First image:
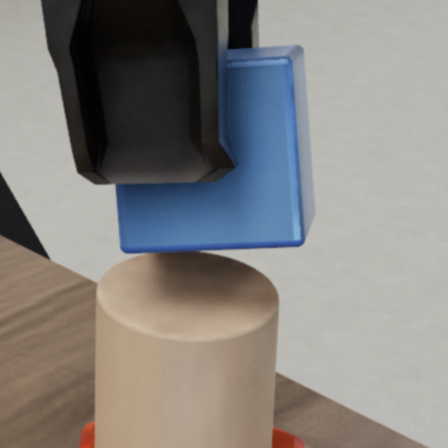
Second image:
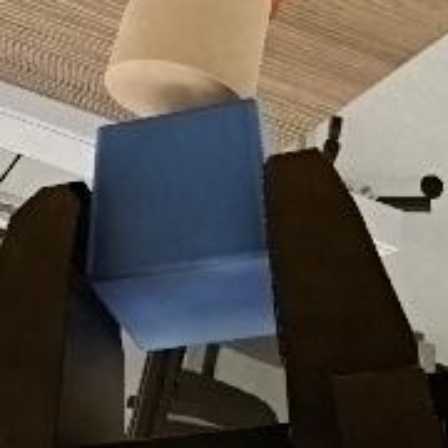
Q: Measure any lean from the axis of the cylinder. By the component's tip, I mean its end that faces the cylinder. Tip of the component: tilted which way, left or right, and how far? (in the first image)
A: 7° to the right

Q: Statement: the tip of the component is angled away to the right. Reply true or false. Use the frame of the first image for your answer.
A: true

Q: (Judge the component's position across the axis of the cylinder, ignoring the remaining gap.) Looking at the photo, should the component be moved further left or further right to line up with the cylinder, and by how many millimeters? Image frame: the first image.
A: Further left, 5.0 mm

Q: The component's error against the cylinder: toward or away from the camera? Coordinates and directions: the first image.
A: Away

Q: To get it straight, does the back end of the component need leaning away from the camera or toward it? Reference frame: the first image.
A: Toward the camera

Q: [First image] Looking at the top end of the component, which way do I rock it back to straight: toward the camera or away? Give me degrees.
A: Toward the camera, 18°

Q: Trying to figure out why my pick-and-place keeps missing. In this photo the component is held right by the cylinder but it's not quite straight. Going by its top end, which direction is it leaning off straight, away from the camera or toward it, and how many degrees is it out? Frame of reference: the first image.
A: Away from the camera, 18°
